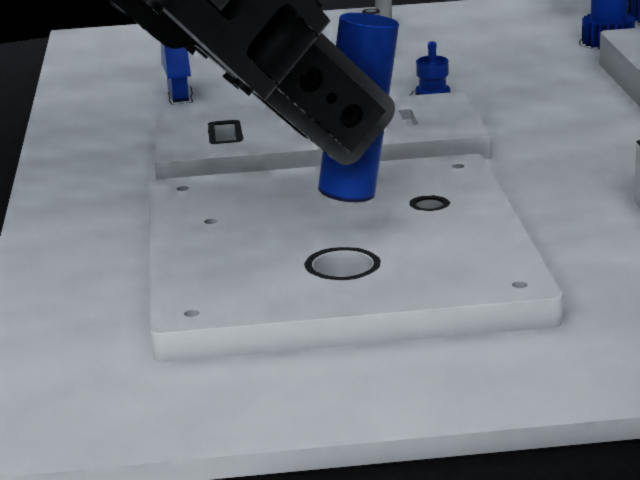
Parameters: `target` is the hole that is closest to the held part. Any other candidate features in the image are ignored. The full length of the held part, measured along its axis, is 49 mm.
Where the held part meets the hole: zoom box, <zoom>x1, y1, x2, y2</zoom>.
<zoom>220, 0, 560, 340</zoom>
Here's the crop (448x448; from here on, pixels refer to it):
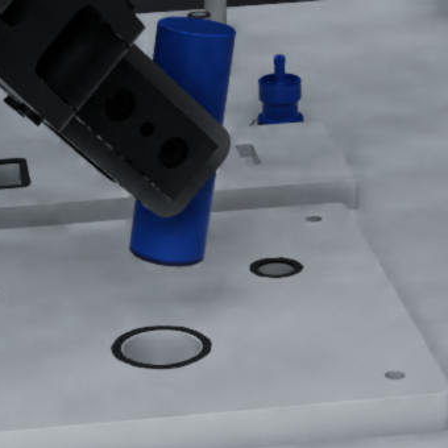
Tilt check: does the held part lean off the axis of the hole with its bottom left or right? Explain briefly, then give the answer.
Bottom at [166, 254]
30 mm back along its center line: [184, 116]
If it were straight, that would be at [161, 118]
The difference has a component of 24.0 px right
At about 4.89 px/mm, that's 24.0 / 4.89 = 4.9 mm
Its upper end leans asin(4.9 / 30) = 9° that way, so its bottom points left
Answer: Left
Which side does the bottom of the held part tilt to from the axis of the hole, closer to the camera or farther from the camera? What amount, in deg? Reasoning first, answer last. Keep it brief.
If it were straight, the held part would be seen about 68° from end-on
It's seen about 72° from end-on
Its upper end leans 72 - 68 = 4° farther from the camera, so its bottom points closer to the camera
Answer: 4° closer
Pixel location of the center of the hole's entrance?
[161, 346]
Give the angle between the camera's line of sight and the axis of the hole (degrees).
65
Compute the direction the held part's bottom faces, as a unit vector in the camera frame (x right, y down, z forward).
[-0.12, 0.93, 0.35]
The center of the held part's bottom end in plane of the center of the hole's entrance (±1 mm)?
No
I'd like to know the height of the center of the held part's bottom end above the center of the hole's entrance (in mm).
20.8
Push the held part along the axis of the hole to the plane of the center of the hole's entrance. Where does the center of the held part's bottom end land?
[170, 343]
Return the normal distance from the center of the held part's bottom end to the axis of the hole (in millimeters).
2.3
